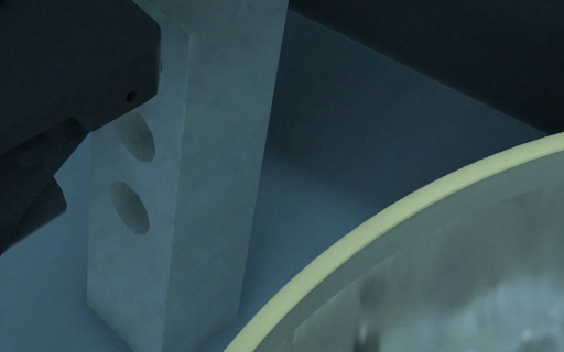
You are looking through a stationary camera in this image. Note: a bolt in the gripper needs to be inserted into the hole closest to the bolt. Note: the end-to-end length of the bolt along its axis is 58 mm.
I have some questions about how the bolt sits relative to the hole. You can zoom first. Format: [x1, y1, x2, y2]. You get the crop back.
[0, 0, 240, 240]
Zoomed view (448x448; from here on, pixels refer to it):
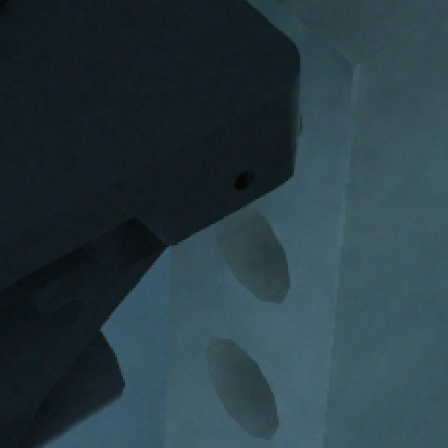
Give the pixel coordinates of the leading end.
[88, 349]
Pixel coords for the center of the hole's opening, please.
[250, 248]
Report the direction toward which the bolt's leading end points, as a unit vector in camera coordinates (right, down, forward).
[0.73, -0.50, 0.47]
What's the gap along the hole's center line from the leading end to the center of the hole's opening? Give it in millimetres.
31 mm
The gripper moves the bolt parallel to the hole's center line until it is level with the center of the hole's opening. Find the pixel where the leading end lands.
[268, 249]
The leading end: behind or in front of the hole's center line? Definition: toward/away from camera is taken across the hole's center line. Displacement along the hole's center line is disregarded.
In front
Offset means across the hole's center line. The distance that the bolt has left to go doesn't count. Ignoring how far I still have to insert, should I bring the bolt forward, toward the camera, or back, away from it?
I should bring it back.
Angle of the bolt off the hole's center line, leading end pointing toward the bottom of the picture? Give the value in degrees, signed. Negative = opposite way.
-3
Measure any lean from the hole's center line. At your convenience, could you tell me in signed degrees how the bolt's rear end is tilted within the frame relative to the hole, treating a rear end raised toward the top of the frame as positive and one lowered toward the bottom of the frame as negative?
-3°
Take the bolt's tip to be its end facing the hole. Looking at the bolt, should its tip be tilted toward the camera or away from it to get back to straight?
away
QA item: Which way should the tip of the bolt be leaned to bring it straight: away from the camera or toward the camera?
The tip should be leaned 4° away from the camera.
